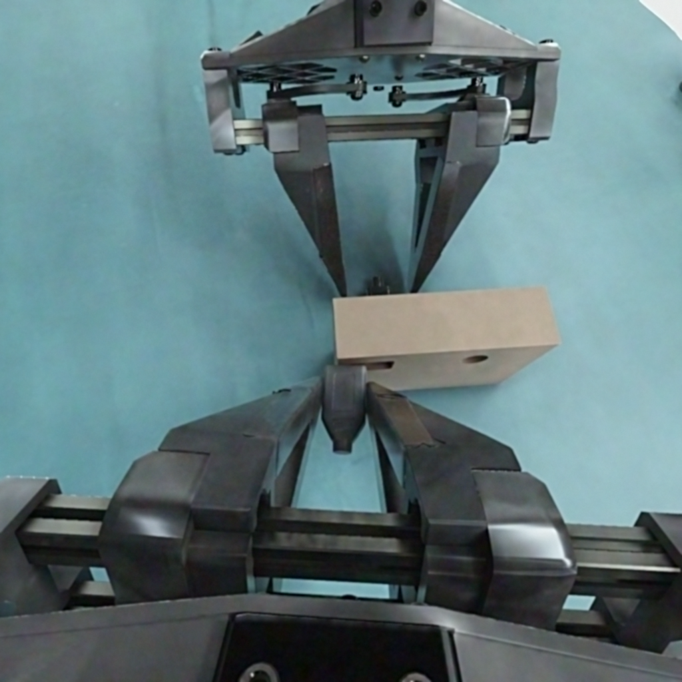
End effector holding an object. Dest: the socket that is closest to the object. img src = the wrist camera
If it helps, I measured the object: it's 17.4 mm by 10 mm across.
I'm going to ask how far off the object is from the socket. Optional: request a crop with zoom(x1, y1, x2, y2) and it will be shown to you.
zoom(250, 340, 430, 520)
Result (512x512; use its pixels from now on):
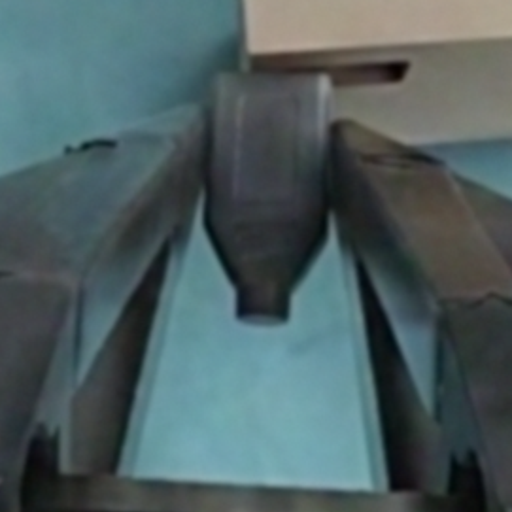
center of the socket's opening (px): (344, 75)
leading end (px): (273, 82)
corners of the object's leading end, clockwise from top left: (211, 68), (330, 69), (332, 95), (219, 95)
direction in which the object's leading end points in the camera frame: [0.05, -0.89, 0.46]
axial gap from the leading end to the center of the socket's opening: 1.3 mm
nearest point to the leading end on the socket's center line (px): (345, 84)
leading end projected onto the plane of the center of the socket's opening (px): (272, 74)
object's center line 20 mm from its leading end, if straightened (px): (284, 216)
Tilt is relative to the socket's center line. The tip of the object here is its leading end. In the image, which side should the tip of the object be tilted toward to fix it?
Left
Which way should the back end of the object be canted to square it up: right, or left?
It should be canted right.
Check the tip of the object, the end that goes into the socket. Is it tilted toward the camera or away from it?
Away from it
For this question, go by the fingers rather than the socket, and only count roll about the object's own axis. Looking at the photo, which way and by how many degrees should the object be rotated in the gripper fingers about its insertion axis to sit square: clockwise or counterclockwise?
clockwise, 6°
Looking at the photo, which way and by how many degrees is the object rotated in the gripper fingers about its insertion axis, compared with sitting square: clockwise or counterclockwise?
counterclockwise, 6°
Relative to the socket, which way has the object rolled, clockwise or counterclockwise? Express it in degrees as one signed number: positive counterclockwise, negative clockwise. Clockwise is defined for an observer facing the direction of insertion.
6
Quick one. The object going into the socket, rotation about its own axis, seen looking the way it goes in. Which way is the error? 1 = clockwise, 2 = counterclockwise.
2
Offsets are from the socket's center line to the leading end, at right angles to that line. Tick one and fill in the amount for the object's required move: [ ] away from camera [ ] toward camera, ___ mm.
Away from camera, 4.4 mm
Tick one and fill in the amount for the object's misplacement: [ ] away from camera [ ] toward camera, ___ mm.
Toward camera, 4.4 mm
